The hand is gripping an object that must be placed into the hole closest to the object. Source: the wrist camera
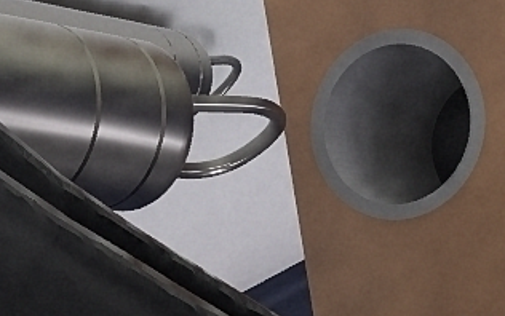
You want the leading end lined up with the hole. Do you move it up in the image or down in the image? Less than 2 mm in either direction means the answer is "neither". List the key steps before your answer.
Leading end at (264, 145), hole at (395, 123)
Gap along the axis ≈ 23.4 mm
Pushed straight in, it lands at (375, 162)
Its miss has a component of 41.3 px down in the image
Scale that way ≈ 9.6 px/mm
Offset = 41.3 / 9.6 = 4.3 mm
=> up
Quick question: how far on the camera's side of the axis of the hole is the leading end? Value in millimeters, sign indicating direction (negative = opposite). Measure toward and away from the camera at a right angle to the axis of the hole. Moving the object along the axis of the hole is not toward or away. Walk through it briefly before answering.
Leading end at (264, 145), hole at (395, 123)
Gap along the axis ≈ 23.4 mm
Pushed straight in, it lands at (375, 162)
Its miss has a component of 12.6 px away from the camera
Scale that way ≈ 8.66 px/mm
Offset = 12.6 / 8.66 = 1.5 mm
=> -1.5
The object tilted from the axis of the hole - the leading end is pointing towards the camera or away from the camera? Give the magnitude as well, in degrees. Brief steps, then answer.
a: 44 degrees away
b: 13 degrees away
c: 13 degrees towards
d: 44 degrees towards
Leading end at (264, 145)
30 mm back along its center line: (24, 109)
If it were straight, that would be at (82, 117)
The difference has a component of 63.8 px away from the camera
At about 9.76 px/mm, that's 63.8 / 9.76 = 6.5 mm
Its tail end leans asin(6.5 / 30) = 13° that way, so its leading end points towards the camera
=> c
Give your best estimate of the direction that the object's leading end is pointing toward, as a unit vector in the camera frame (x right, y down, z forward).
[0.72, 0.09, 0.69]
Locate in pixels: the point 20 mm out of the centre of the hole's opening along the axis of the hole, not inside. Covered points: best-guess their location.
(303, 106)
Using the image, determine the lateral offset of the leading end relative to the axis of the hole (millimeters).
4.5
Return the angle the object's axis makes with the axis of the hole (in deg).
13
